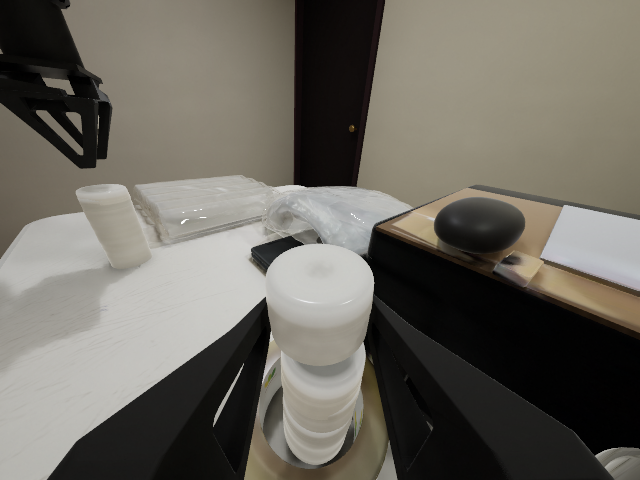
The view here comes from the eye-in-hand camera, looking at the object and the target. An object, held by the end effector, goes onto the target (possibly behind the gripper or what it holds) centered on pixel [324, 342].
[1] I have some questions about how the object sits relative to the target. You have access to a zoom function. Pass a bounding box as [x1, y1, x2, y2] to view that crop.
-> [150, 230, 380, 460]
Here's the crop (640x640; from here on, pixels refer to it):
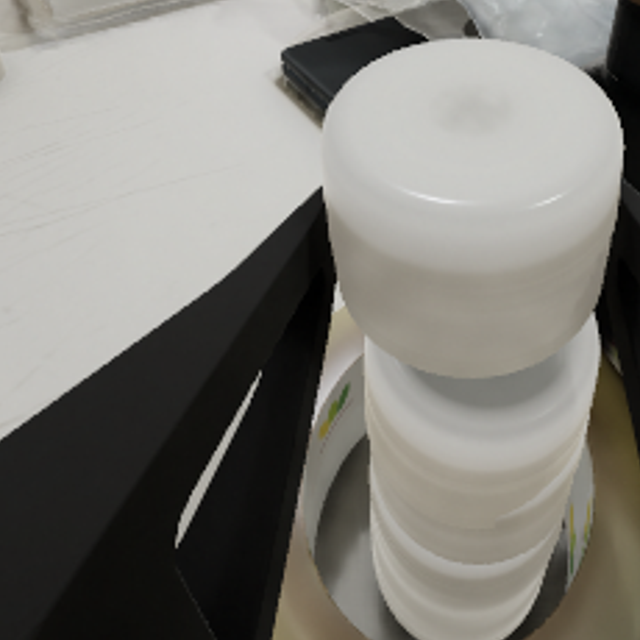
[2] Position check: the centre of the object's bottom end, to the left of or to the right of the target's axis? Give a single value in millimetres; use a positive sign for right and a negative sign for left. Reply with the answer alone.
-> -5
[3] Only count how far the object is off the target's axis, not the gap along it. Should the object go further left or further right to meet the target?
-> right
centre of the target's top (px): (484, 312)
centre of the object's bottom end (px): (470, 242)
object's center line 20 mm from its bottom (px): (471, 169)
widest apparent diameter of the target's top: 227 px
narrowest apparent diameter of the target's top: 205 px
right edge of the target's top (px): (597, 328)
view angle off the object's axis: 40°
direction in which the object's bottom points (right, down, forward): [-0.01, 0.87, 0.49]
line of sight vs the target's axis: 35°
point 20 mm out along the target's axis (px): (492, 250)
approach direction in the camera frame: [-0.07, 0.88, 0.47]
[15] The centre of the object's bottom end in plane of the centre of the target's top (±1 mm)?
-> no
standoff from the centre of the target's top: 22 mm
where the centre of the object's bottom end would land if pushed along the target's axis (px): (463, 312)
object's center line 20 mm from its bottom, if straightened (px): (477, 168)
